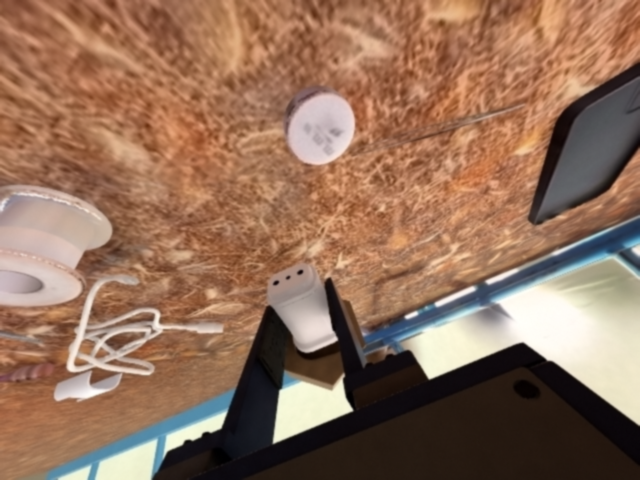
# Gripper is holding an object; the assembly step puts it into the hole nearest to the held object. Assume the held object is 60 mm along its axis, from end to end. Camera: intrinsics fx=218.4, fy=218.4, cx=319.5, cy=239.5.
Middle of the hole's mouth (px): [319, 332]
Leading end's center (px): [319, 328]
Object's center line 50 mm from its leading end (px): [294, 287]
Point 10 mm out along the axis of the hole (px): [319, 328]
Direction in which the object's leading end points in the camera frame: [0.36, 0.79, 0.50]
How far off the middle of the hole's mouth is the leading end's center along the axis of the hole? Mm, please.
Can't tell exactly at this size: probably 0 to 16 mm. A closer look would help.
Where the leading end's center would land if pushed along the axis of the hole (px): [320, 332]
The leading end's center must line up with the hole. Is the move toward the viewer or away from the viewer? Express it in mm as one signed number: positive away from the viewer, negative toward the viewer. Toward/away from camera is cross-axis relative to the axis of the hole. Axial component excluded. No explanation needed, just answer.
0
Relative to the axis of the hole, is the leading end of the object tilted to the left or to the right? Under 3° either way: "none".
Right
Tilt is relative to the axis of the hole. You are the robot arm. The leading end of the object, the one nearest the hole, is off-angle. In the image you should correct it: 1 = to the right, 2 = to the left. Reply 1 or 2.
2
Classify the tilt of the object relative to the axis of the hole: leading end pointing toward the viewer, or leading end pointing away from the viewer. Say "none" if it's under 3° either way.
Toward
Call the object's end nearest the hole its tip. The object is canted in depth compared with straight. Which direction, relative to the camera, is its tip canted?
Toward the camera
